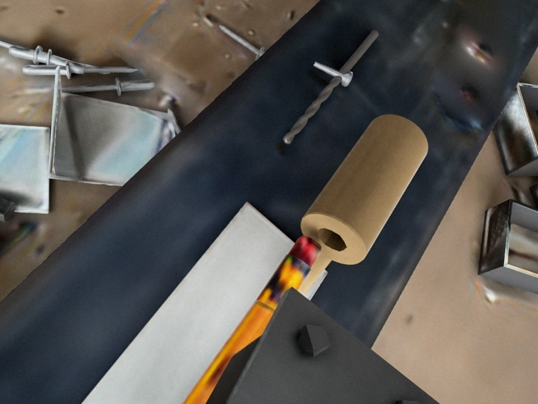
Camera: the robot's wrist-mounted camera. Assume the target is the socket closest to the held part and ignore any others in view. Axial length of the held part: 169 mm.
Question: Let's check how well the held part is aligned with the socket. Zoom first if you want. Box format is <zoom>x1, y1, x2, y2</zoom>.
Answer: <zoom>260, 180, 390, 310</zoom>
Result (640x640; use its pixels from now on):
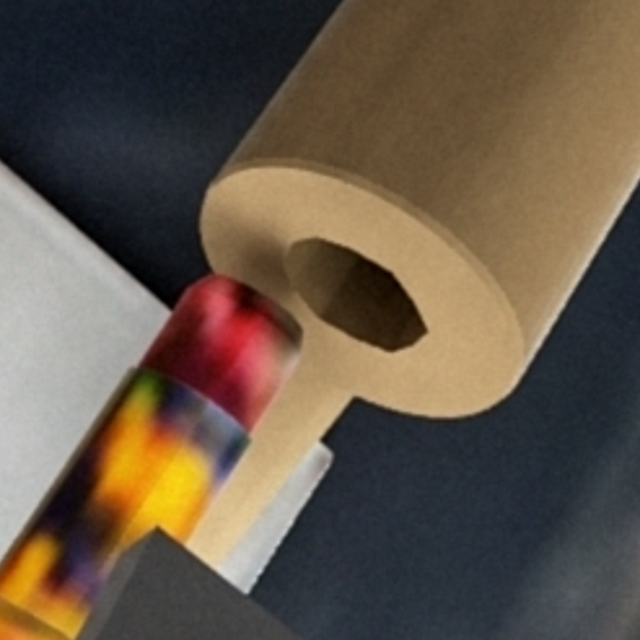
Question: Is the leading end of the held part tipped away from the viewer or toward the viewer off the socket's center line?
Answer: toward
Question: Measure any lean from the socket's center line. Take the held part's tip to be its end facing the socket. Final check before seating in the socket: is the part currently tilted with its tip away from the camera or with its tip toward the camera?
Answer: It is tilted with its tip 13° toward the camera.
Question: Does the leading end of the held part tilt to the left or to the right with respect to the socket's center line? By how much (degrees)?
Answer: right, 1 deg
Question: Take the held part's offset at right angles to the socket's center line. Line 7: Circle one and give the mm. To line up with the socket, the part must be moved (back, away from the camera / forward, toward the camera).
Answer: Forward, toward the camera, 1.5 mm
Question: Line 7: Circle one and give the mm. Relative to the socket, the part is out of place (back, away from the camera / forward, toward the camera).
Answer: Back, away from the camera, 1.5 mm
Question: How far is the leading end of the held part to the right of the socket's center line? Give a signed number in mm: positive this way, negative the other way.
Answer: -4.2
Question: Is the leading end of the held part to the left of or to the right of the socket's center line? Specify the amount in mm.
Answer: left, 4.2 mm
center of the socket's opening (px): (353, 295)
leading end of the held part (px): (259, 304)
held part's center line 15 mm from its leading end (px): (114, 513)
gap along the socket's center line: 3.1 mm
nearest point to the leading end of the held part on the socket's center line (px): (328, 334)
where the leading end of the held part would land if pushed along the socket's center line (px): (285, 265)
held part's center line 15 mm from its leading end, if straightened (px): (126, 498)
